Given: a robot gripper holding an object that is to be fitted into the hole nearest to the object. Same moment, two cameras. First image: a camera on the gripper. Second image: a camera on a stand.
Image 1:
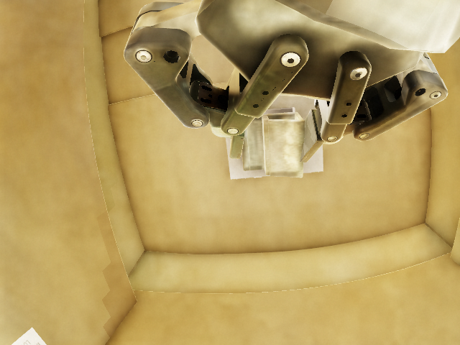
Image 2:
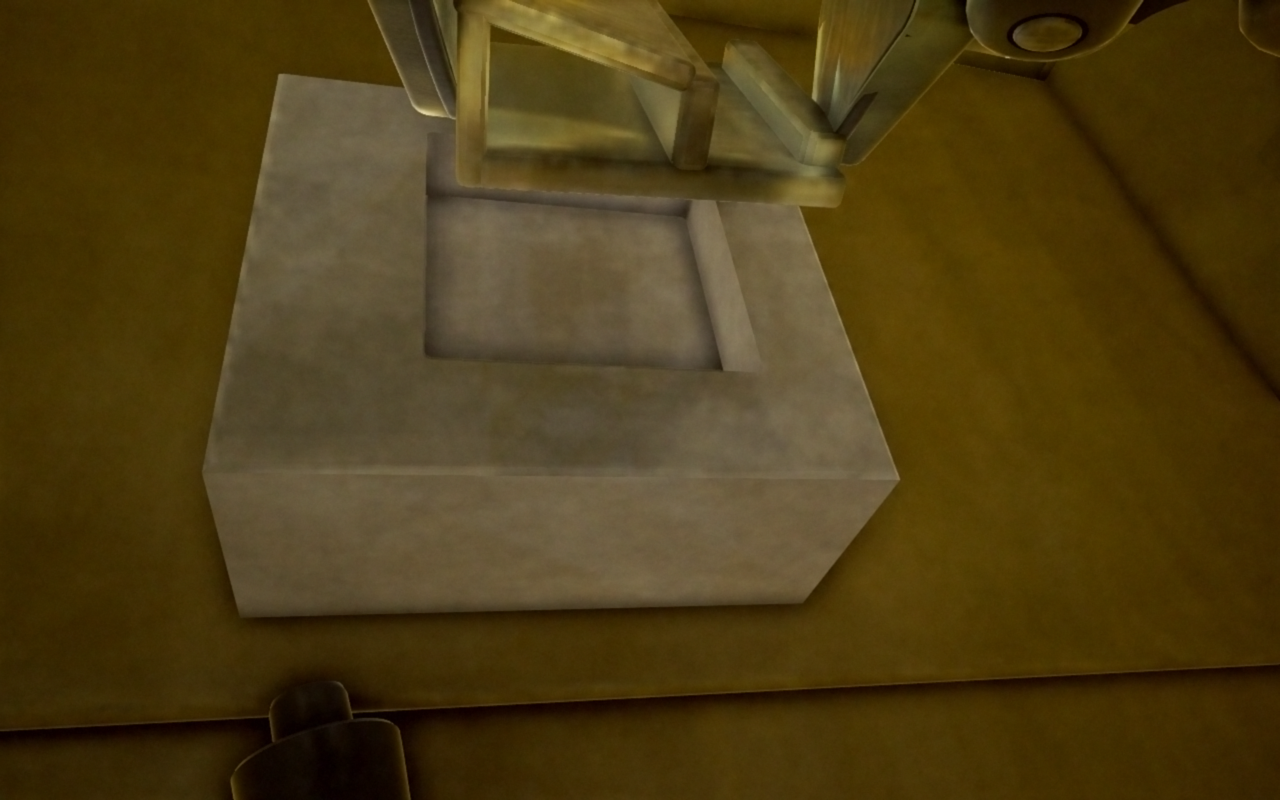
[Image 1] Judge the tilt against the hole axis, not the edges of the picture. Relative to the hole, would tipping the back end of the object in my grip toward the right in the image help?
No
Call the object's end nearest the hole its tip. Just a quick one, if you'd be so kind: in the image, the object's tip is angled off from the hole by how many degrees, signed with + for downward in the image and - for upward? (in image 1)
-15.5°
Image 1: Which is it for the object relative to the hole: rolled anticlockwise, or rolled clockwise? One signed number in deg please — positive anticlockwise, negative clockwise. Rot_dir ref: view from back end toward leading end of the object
-1.2
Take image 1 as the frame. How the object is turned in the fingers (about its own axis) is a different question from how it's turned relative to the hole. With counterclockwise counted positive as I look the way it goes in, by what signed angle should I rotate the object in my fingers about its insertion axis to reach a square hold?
-9.6°
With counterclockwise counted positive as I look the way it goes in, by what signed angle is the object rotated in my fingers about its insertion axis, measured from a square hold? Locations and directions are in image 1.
9.6°
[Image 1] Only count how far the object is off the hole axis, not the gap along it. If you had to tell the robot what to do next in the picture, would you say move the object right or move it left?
I'd say move it right.
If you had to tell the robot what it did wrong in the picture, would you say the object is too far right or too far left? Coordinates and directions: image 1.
I'd say it's too far left.
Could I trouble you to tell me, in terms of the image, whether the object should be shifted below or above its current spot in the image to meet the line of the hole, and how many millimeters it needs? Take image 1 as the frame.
Above, 0.9 mm
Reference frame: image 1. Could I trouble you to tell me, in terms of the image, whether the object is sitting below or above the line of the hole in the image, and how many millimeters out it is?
Below, 0.9 mm
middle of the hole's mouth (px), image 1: (270, 136)
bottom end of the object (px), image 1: (269, 141)
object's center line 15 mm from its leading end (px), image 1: (272, 150)
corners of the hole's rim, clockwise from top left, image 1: (240, 111), (294, 107), (298, 161), (246, 165)
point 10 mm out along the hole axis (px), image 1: (271, 138)
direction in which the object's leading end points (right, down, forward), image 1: [0.01, -0.53, 0.85]
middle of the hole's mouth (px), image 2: (584, 244)
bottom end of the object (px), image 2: (627, 131)
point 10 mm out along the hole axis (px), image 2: (598, 187)
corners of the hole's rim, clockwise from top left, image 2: (426, 131), (704, 160), (764, 372), (423, 357)
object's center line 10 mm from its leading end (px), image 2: (637, 48)
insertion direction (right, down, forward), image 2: [-0.22, 0.62, 0.75]
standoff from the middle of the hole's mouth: 1.86 cm
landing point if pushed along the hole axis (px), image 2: (599, 242)
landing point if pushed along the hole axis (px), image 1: (267, 137)
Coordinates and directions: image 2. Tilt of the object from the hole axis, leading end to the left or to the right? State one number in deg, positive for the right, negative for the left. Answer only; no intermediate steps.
+6.8
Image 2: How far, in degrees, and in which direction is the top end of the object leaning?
6.8° to the left
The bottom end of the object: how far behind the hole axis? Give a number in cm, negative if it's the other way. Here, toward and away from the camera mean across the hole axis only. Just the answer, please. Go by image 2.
+0.12
